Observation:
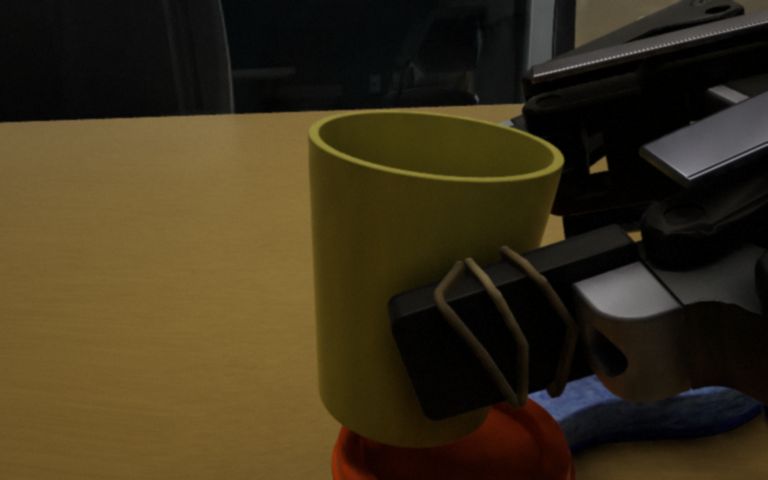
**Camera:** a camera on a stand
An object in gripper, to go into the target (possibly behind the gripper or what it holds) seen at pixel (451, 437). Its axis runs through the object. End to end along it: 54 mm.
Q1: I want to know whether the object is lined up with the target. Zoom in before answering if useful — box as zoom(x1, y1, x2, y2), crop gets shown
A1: zoom(190, 20, 650, 480)
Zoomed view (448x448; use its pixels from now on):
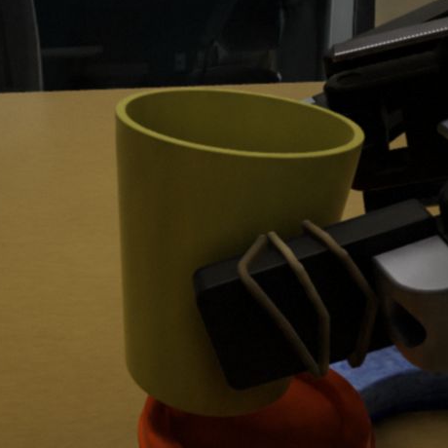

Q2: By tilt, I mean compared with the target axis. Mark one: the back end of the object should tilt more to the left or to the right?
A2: left

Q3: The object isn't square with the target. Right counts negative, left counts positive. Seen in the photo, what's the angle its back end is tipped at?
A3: -6.3°
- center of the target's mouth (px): (254, 406)
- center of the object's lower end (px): (208, 360)
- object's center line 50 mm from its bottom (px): (236, 136)
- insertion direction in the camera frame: [0.02, 0.92, 0.38]
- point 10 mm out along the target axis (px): (255, 369)
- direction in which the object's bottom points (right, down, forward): [-0.09, 0.92, 0.39]

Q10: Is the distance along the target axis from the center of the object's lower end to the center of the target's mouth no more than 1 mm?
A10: no
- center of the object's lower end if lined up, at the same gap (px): (256, 361)
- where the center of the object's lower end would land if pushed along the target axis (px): (209, 406)
